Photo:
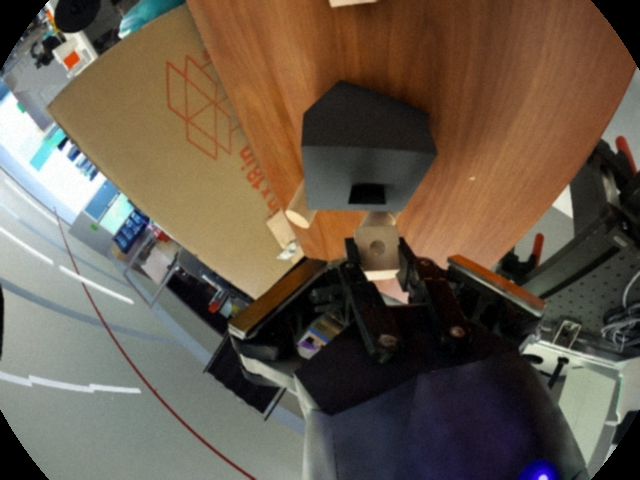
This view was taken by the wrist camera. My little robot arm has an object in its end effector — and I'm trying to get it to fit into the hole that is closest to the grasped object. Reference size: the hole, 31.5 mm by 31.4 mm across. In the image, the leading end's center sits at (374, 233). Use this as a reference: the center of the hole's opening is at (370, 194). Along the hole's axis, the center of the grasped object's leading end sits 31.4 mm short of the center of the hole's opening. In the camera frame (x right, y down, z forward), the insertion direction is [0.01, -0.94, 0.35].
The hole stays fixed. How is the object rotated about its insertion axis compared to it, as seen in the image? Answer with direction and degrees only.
counterclockwise 7 degrees
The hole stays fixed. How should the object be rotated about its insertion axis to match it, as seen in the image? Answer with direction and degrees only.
clockwise 7 degrees
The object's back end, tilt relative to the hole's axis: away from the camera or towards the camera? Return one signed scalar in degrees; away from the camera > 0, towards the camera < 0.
0
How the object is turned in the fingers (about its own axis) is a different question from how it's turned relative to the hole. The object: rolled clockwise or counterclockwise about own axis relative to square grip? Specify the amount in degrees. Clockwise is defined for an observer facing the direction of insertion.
counterclockwise, 5°
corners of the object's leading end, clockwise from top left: (353, 226), (397, 224), (391, 239), (353, 241)
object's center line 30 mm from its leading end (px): (377, 275)
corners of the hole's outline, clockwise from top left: (352, 182), (395, 184), (385, 205), (347, 204)
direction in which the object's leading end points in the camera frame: [0.00, -0.94, 0.35]
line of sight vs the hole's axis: 60°
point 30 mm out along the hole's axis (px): (373, 231)
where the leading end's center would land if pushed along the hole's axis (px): (370, 195)
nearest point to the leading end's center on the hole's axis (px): (373, 233)
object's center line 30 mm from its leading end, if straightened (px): (376, 275)
